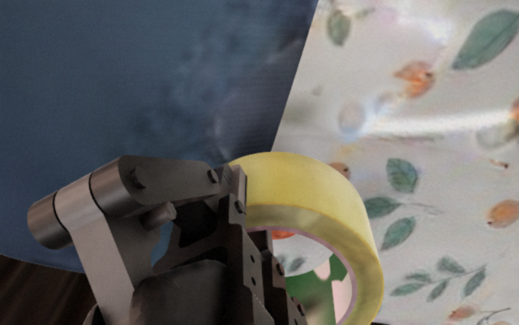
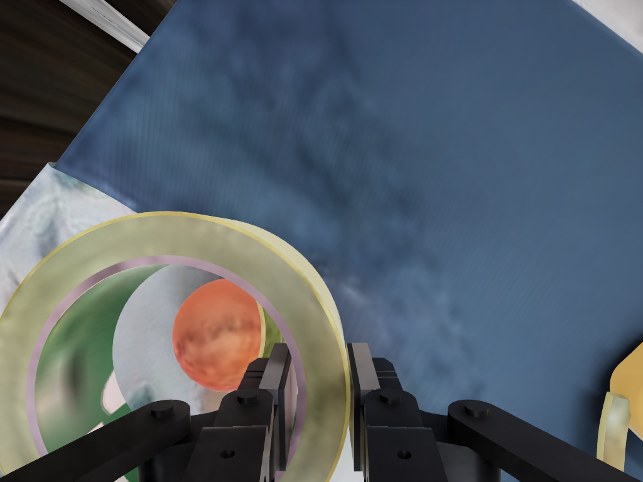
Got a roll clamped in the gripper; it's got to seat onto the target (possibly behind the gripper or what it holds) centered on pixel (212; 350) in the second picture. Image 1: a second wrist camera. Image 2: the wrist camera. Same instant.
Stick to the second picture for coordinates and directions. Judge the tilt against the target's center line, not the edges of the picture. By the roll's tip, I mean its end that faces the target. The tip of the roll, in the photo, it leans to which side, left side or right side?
left
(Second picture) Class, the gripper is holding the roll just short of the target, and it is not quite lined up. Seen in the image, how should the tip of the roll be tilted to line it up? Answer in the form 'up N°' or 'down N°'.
up 3°
